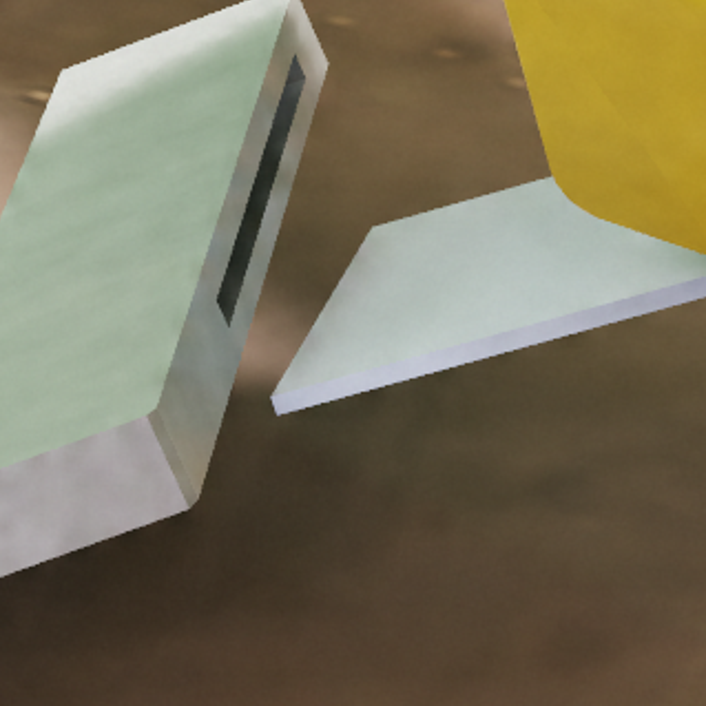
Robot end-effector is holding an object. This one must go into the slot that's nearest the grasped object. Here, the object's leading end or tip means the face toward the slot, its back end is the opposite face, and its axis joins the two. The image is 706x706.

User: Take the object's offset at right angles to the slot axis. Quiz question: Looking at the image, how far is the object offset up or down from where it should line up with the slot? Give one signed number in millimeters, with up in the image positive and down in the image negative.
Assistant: -11.6 mm

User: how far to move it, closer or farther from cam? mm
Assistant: farther, 3.0 mm

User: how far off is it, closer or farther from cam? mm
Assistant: closer, 3.0 mm

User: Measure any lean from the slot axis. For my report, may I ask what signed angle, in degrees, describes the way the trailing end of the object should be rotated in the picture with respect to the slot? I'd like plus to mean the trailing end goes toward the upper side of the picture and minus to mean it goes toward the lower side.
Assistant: +4°

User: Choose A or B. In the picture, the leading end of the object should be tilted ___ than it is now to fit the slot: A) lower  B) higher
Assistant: A
